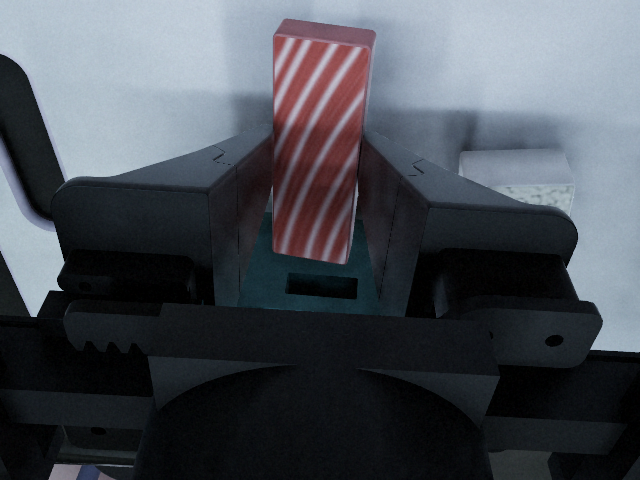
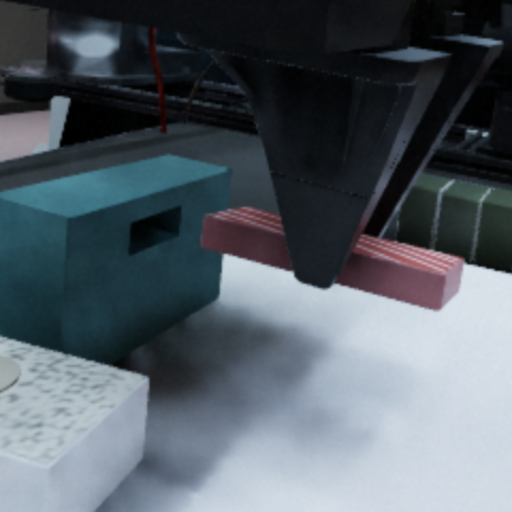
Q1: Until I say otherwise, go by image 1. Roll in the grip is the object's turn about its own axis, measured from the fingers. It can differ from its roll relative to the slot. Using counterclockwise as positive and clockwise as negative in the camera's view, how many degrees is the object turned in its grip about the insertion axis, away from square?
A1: -10°
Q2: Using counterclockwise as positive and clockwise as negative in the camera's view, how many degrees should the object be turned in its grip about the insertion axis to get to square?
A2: +10°
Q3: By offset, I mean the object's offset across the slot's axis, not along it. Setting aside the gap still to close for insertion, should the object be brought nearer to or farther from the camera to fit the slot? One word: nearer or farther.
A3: farther
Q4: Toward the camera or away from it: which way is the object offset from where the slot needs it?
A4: Toward
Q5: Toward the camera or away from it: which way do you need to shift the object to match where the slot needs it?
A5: Away
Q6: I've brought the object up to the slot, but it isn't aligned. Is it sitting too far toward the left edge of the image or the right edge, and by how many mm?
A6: The left edge, 4 mm
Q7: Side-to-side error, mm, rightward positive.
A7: -4 mm
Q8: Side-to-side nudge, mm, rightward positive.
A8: 4 mm
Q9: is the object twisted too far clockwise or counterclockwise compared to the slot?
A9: clockwise
